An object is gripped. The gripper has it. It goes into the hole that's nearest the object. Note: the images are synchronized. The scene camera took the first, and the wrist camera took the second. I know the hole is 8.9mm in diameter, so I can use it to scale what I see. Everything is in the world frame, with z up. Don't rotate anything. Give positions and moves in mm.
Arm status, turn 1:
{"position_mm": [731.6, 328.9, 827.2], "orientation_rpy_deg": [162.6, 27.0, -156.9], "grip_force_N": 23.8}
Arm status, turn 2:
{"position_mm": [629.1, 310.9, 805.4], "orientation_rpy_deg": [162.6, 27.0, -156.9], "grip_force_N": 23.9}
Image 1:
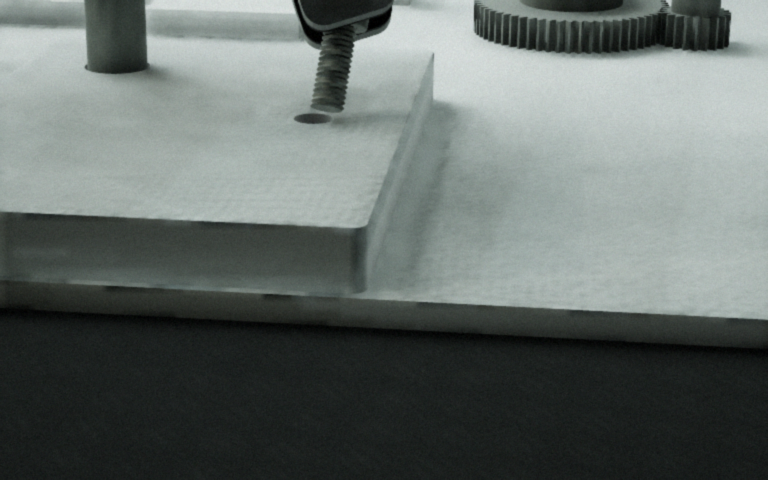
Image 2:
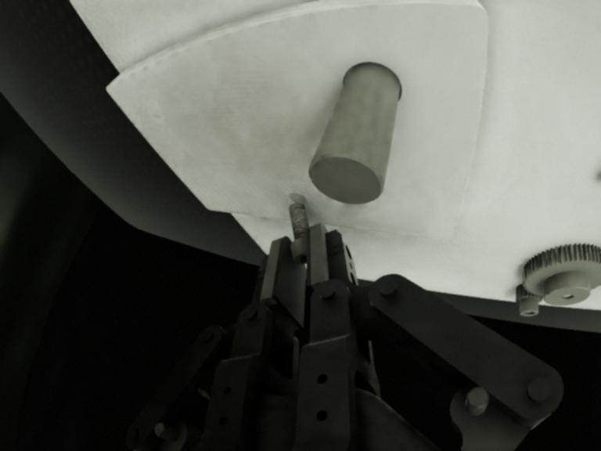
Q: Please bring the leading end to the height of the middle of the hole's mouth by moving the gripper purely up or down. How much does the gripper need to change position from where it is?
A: [0.0, 0.0, -2.6]

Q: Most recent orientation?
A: [162.6, 27.0, -156.9]

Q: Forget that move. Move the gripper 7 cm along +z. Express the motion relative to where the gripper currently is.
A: [0.0, 0.0, 70.0]
